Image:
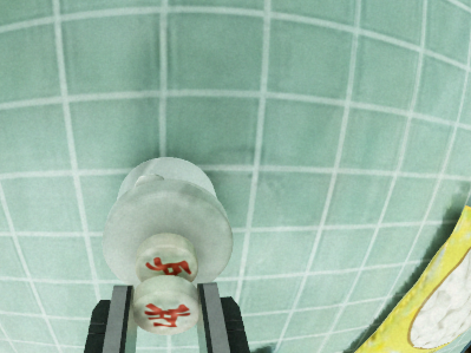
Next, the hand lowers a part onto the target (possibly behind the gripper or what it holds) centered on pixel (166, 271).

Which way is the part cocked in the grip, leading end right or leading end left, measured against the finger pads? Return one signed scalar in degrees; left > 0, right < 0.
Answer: 0.0
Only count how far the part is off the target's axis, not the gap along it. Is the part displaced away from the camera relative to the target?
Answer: Yes
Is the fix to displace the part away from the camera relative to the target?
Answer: No
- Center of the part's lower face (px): x=165, y=296
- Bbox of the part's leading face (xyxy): [132, 273, 198, 316]
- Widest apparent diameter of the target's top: 63 px
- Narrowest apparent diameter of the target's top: 46 px
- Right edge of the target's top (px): x=198, y=271
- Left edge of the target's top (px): x=134, y=272
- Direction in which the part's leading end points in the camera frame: [-0.01, -0.56, 0.83]
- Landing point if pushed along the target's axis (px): x=165, y=280
